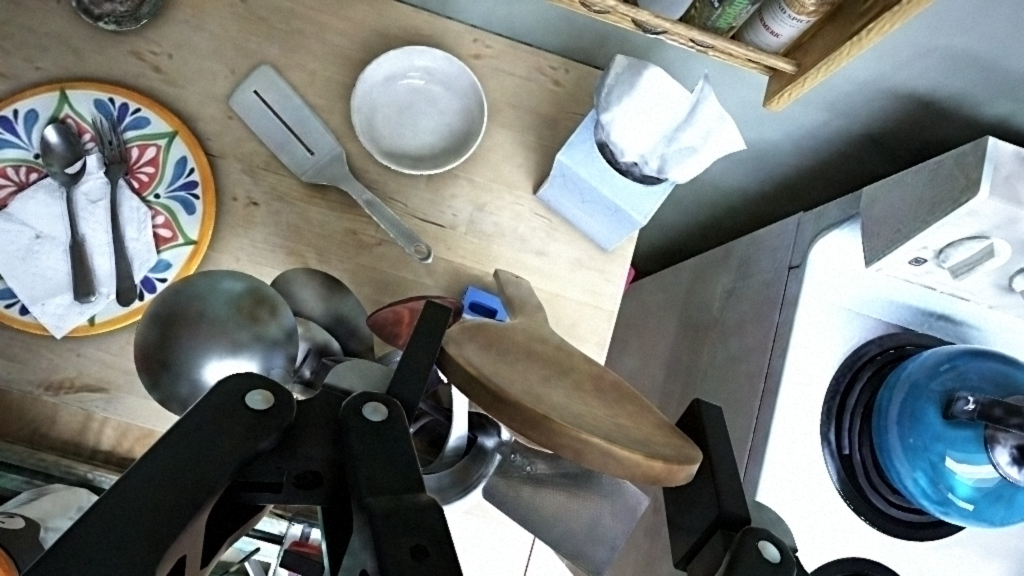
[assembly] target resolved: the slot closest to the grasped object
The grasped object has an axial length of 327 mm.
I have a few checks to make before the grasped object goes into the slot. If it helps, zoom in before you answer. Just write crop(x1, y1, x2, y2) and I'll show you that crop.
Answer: crop(430, 220, 560, 350)
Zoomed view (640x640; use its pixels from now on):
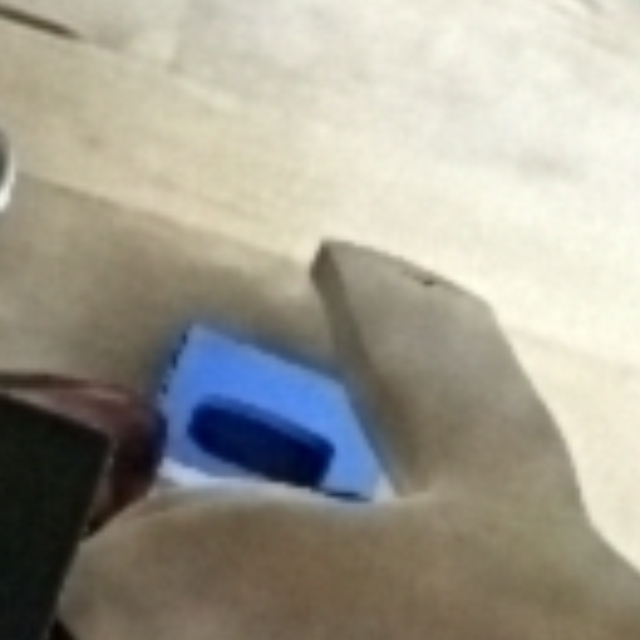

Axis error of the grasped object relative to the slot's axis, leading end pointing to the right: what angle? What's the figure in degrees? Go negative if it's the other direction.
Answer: 4.5

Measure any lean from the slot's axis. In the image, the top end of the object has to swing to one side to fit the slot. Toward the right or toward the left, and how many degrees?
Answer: Toward the right, 4.5°

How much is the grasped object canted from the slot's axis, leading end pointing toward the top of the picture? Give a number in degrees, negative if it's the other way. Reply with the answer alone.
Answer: 14.0

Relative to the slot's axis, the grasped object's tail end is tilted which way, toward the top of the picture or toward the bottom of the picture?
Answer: Down

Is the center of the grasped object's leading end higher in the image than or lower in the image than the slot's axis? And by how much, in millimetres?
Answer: 0 mm

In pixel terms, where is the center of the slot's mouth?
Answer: x=260, y=441

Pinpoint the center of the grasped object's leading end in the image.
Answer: x=399, y=286

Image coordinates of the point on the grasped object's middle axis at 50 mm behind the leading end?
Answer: x=419, y=325

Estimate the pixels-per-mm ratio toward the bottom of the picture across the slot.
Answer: 4.6

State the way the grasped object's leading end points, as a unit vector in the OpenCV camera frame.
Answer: [-0.05, -0.11, 0.99]

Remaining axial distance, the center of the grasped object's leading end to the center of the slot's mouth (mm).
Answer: Hard to tell from nearly end-on: probably 202 to 270 mm. A look from the side would settle it.

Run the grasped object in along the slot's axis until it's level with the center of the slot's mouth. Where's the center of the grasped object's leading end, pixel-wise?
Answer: x=258, y=440

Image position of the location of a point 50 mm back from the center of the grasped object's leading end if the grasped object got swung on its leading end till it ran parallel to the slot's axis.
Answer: x=452, y=229
